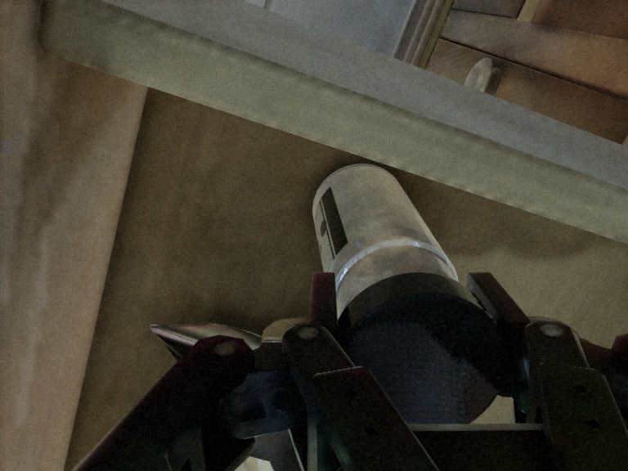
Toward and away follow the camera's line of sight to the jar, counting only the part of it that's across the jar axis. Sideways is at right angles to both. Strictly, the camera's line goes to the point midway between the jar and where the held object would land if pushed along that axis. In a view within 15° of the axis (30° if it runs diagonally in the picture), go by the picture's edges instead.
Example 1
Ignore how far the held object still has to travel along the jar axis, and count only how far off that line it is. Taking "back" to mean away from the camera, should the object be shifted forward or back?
back

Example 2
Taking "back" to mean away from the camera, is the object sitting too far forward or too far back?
too far forward

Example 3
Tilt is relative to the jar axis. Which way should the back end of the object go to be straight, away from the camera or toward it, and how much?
Away from the camera, 6 degrees.

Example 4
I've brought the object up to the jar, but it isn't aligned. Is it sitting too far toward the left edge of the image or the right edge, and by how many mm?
The left edge, 1 mm
